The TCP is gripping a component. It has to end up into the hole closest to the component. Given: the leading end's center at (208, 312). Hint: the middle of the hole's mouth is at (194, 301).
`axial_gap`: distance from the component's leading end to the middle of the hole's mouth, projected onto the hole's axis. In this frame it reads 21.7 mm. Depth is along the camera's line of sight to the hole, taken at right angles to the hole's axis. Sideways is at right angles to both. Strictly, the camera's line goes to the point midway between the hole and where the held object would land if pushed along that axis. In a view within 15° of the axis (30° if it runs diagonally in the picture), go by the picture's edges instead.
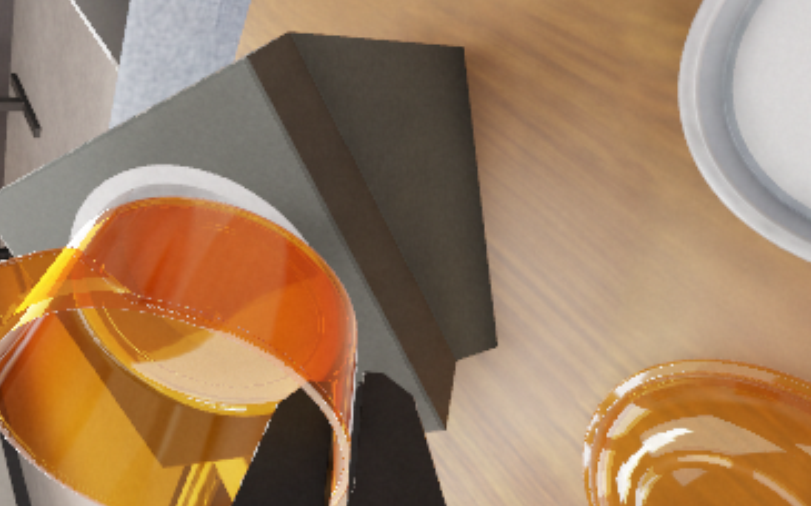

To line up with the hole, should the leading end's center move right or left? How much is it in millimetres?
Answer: 5.0 mm left
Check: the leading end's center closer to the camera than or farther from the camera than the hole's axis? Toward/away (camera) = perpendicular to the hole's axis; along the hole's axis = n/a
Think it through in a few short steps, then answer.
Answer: Leading end at (208, 312), hole at (194, 301)
Gap along the axis ≈ 21.7 mm
Pushed straight in, it lands at (240, 270)
Its miss has a component of 52.3 px closer to the camera
Scale that way ≈ 2.41 px/mm
Offset = 52.3 / 2.41 = 21.7 mm
Answer: Closer
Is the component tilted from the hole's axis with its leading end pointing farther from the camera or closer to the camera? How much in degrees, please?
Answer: 3° closer
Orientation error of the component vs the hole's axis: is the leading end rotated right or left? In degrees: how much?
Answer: 12° left
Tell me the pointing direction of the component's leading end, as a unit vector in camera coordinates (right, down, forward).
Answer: [0.19, -0.58, 0.79]
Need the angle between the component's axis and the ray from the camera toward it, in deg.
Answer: 49
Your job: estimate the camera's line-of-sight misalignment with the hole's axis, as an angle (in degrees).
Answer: 45
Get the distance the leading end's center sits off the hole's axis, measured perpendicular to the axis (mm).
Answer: 22.3
